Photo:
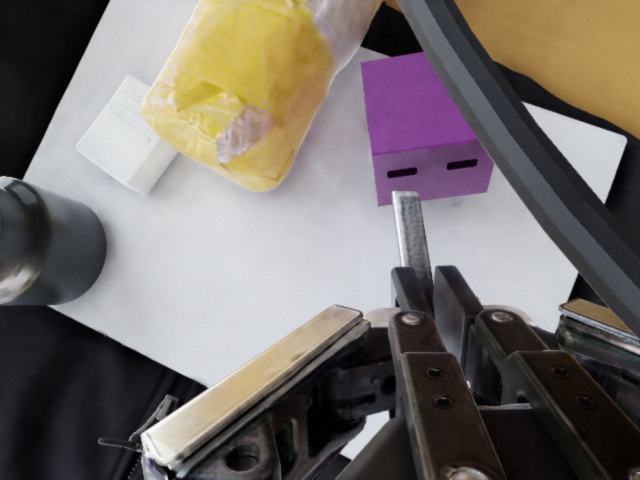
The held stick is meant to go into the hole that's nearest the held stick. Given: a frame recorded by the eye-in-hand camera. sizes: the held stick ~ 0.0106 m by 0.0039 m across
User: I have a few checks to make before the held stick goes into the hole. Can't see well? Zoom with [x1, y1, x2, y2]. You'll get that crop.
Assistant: [320, 150, 470, 300]
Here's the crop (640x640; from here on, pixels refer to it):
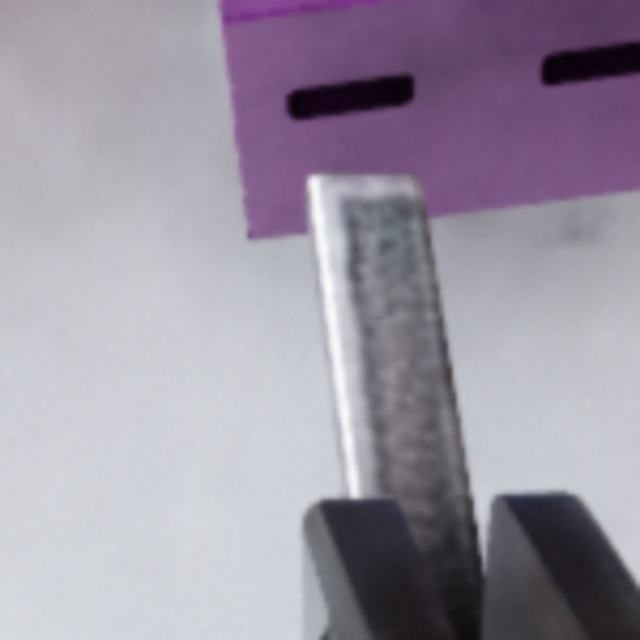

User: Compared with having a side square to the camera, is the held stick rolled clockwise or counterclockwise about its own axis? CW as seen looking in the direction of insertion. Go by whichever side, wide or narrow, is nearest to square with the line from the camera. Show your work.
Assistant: Across its leading end, its midline runs from (304, 181) to (418, 180)
Square to the camera, that would run from (304, 189) to (419, 171)
So it's rolled about 16° clockwise
Answer: Clockwise

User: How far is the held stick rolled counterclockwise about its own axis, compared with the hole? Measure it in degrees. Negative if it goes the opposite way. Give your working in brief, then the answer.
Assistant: Across its leading end, its midline runs from (304, 181) to (418, 180)
Matched to the hole, that would run from (303, 187) to (419, 173)
So it's rolled about 13° clockwise
Answer: -13
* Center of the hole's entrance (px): (350, 97)
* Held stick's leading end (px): (361, 180)
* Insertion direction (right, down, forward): [-0.05, -0.89, 0.46]
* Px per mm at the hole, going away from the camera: 5.9
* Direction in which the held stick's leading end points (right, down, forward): [-0.04, -0.89, 0.45]
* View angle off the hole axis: 56°
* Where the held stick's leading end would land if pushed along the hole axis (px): (346, 85)
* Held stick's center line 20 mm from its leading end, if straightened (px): (391, 372)
